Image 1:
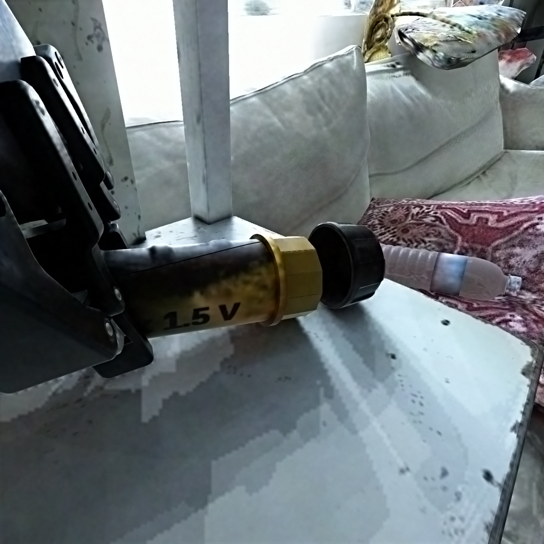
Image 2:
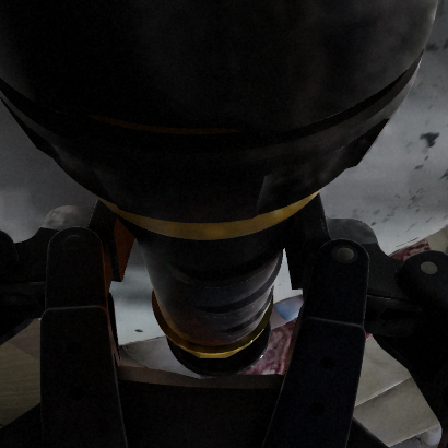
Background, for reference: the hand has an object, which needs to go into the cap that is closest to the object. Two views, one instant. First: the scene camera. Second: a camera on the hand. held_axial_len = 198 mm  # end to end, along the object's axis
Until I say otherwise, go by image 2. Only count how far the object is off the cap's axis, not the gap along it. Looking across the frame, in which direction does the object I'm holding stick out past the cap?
To the left.

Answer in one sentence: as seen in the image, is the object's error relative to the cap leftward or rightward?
Its error is leftward.

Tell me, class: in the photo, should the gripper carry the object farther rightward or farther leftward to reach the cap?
It should carry it farther rightward.

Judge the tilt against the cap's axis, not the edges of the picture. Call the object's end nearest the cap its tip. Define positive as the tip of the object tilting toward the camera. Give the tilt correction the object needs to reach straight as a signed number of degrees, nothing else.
3

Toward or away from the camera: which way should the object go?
Toward the camera
